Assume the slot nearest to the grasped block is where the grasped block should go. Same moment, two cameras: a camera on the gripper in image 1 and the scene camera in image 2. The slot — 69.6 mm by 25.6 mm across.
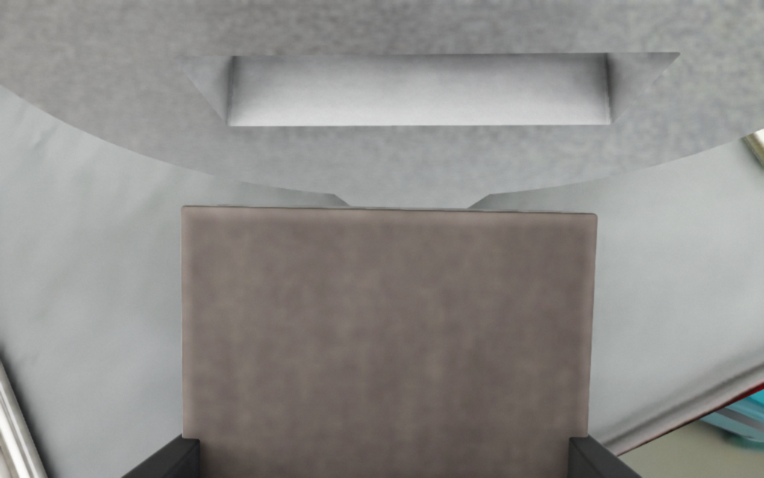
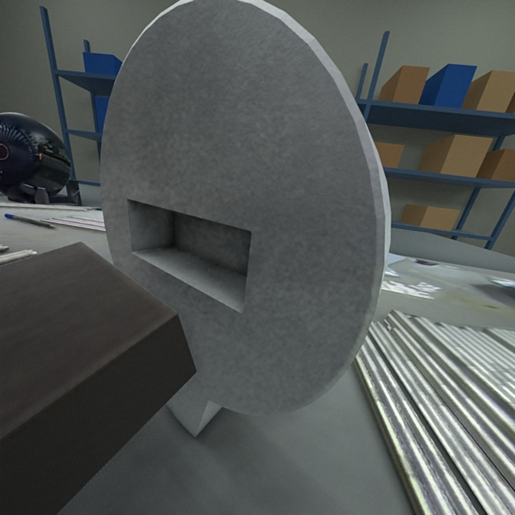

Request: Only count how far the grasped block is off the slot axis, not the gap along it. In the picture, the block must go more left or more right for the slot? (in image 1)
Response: More right
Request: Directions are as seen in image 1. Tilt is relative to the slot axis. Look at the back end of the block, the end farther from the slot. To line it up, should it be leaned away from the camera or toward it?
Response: Toward it
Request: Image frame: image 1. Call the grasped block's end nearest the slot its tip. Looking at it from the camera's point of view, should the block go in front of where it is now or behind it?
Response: front
